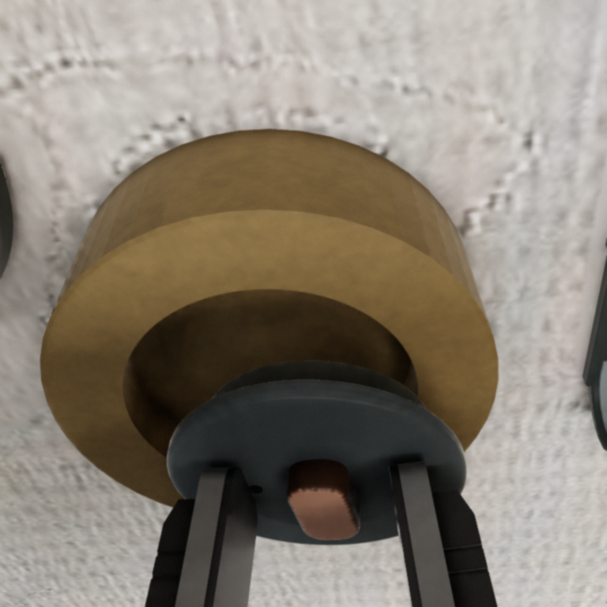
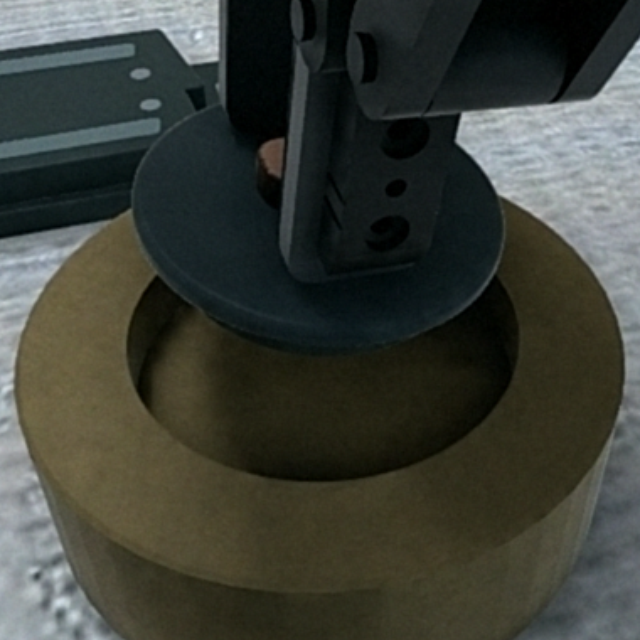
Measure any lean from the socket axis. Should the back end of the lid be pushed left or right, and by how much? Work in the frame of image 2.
Left, 7°

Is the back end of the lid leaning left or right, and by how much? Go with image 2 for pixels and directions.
Right, 7°

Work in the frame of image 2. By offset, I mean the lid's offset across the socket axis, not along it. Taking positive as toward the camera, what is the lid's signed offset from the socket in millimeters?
-10 mm

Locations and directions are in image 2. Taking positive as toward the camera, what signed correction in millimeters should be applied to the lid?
+10 mm

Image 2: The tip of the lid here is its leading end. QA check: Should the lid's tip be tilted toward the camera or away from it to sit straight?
The tip should be tilted 3° toward the camera.

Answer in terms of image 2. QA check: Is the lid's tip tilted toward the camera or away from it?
The tip is tilted 3° away from the camera.

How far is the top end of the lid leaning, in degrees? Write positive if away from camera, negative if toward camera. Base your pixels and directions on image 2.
-3°

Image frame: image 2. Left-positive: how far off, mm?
1 mm
